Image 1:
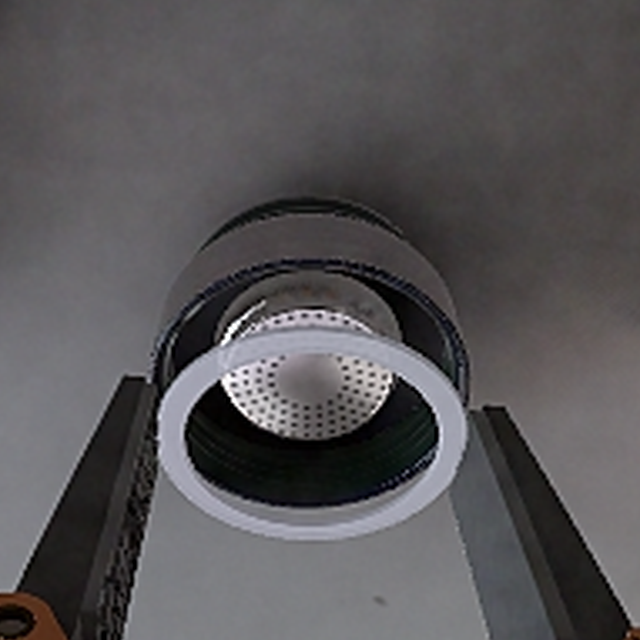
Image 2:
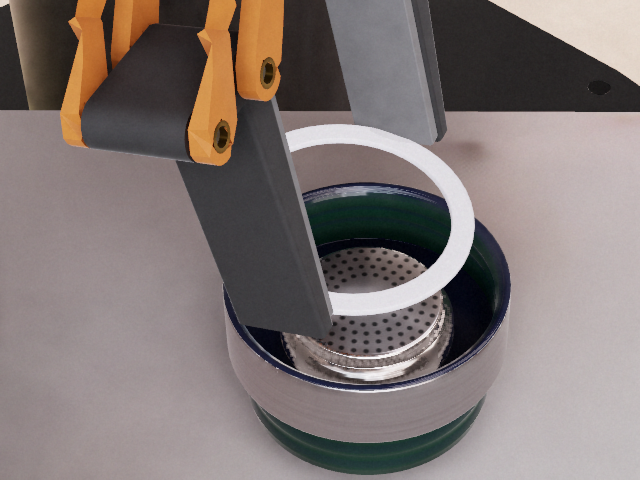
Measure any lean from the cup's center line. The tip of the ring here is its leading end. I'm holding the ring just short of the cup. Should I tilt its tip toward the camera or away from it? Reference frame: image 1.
Away from the camera.
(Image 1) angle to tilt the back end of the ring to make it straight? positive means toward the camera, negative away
+5°
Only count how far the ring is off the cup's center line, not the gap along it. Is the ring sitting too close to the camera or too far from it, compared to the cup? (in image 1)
Too close
